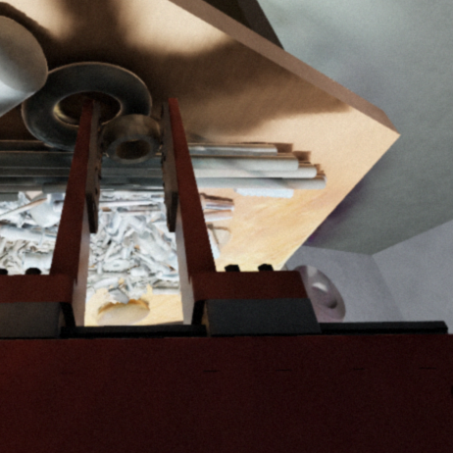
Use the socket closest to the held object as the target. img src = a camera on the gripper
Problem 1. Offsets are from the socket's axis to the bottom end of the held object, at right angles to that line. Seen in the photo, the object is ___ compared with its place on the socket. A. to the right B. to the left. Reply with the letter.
A
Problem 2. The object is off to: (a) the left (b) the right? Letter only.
b
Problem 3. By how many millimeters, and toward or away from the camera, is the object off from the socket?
6.2 mm away from the camera.
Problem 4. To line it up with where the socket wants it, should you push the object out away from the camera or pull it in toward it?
Pull in
